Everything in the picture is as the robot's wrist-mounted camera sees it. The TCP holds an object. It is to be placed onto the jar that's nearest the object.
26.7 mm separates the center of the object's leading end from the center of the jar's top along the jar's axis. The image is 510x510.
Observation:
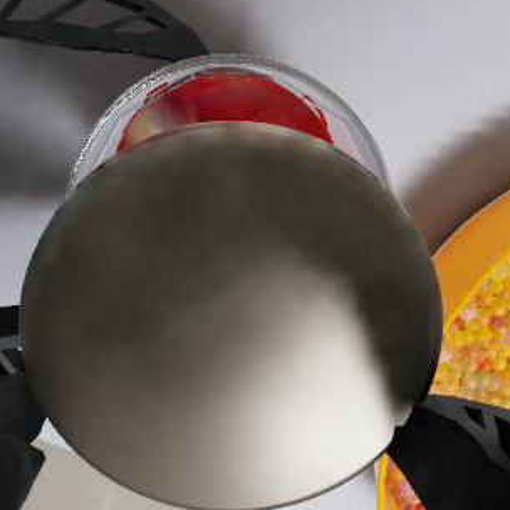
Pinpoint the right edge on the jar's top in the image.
(397, 220)

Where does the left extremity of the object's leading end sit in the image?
(32, 344)

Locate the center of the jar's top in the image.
(230, 231)

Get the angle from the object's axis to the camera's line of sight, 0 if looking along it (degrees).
26

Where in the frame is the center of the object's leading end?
(231, 334)

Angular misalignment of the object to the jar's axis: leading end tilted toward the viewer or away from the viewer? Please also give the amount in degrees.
0°

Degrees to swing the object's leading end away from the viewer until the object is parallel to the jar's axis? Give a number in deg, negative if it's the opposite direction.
0

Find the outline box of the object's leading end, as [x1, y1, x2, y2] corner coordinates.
[28, 121, 433, 490]

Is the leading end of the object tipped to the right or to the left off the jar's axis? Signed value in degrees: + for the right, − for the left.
+1

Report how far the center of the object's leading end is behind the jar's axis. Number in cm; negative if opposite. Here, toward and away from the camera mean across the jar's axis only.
+1.40

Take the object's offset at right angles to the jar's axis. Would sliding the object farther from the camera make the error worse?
Yes

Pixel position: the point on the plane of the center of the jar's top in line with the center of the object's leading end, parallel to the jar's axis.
(228, 286)

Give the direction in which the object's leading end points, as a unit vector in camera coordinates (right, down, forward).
[0.03, -0.34, 0.94]

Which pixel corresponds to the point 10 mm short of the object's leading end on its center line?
(231, 358)

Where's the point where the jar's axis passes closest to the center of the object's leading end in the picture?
(234, 269)
